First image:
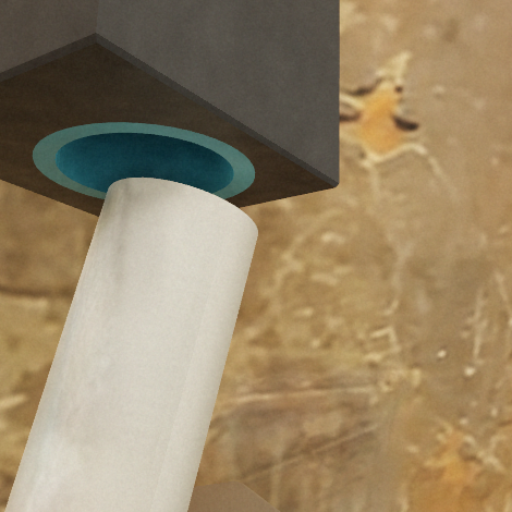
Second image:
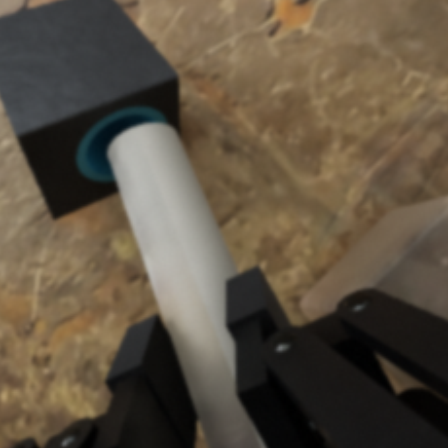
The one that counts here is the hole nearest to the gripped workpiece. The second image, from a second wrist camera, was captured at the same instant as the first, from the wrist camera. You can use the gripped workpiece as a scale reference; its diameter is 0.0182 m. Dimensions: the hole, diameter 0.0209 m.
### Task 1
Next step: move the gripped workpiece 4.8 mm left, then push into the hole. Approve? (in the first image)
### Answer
Not yet. Swing the gripped workpiece's back end 12° right, pivoting on its leading end. Then make that move, and push it straight in.
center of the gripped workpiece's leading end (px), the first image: (183, 212)
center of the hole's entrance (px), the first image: (145, 169)
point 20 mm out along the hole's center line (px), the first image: (133, 337)
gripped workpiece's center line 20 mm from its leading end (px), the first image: (135, 377)
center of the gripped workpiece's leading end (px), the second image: (142, 144)
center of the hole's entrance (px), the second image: (124, 146)
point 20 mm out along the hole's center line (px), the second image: (158, 201)
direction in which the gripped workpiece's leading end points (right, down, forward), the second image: [-0.34, -0.80, 0.49]
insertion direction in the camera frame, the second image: [-0.47, -0.66, 0.58]
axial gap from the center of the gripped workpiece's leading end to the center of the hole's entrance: 4.9 mm
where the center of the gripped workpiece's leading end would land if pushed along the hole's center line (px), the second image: (134, 132)
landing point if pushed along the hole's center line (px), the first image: (186, 173)

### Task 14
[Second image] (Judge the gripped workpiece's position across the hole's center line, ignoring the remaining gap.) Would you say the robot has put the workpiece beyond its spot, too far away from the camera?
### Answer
No

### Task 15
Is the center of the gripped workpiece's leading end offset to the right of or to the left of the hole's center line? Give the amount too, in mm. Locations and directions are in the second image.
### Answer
4.1 mm right
